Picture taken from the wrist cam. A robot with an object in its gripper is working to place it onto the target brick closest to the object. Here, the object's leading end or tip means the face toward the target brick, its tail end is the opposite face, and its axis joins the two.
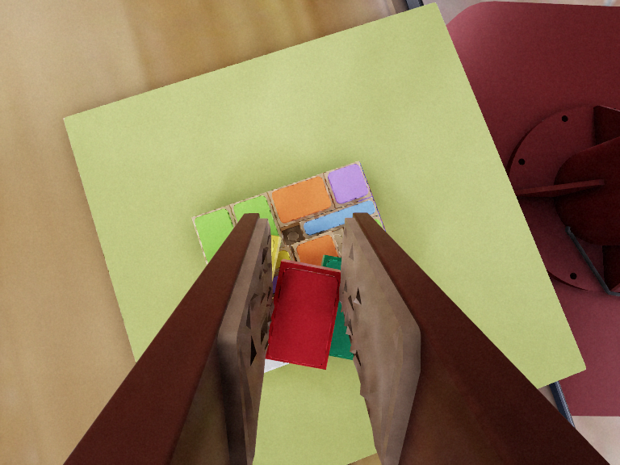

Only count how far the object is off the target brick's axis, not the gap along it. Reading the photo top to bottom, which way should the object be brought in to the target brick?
Toward the bottom

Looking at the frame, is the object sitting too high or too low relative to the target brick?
Too high

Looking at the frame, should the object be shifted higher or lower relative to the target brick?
Lower

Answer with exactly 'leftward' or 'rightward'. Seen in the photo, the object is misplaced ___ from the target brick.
leftward

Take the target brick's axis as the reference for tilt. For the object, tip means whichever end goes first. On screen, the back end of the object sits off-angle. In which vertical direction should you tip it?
Up

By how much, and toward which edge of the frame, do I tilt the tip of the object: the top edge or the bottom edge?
3° toward the bottom edge

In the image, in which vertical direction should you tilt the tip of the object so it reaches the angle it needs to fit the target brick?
Down
